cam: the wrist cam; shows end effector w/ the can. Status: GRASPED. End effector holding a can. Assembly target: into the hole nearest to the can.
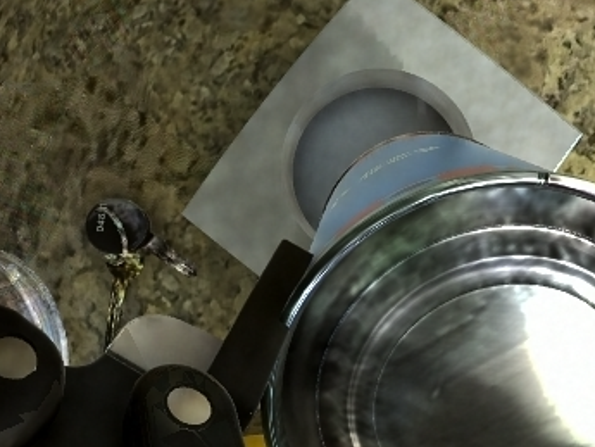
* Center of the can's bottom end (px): (430, 244)
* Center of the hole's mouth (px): (379, 165)
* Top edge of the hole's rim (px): (381, 68)
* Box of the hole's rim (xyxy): [281, 68, 477, 264]
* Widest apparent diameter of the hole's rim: 197 px
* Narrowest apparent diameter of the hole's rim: 195 px

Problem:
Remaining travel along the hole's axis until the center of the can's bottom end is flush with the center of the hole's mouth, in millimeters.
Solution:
Unclear from nearly end-on: roughly 12 to 35 mm. A side view would help.
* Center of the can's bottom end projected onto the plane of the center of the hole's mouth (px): (422, 240)
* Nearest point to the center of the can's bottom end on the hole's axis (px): (381, 157)

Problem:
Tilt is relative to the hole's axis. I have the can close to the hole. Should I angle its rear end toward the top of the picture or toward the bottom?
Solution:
Top

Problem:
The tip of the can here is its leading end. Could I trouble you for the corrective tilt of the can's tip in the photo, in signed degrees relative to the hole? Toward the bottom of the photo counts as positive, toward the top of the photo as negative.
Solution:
+11.0°

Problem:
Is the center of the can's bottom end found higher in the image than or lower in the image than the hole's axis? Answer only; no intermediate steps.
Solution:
Lower
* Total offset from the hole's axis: 33.3 mm
